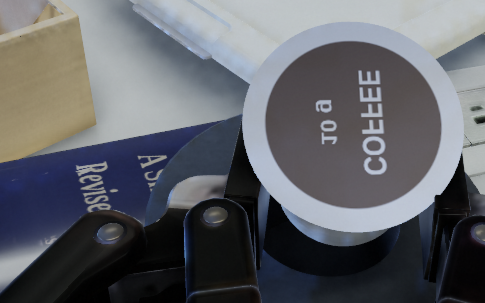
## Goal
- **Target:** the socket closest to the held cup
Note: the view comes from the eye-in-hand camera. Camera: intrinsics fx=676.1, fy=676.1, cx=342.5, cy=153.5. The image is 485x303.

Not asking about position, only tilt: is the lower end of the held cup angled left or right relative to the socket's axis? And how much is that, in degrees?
0°
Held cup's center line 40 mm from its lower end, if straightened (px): (362, 65)
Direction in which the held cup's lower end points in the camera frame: [-0.05, 0.31, 0.95]
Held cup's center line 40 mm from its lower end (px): (351, 132)
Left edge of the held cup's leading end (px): (276, 170)

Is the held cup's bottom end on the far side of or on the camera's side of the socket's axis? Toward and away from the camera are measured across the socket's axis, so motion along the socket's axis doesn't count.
Far side

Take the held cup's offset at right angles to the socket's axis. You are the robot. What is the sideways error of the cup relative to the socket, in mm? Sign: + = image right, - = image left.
+3.6 mm

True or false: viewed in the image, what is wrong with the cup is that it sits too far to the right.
True
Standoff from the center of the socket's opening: 12.0 mm
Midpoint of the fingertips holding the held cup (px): (348, 134)
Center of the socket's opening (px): (324, 213)
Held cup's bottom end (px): (342, 180)
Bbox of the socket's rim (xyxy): [247, 159, 400, 276]

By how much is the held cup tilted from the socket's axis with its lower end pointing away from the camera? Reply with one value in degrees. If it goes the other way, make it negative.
29
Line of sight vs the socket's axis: 42°
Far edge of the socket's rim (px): (333, 160)
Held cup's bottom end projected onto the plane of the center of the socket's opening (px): (337, 209)
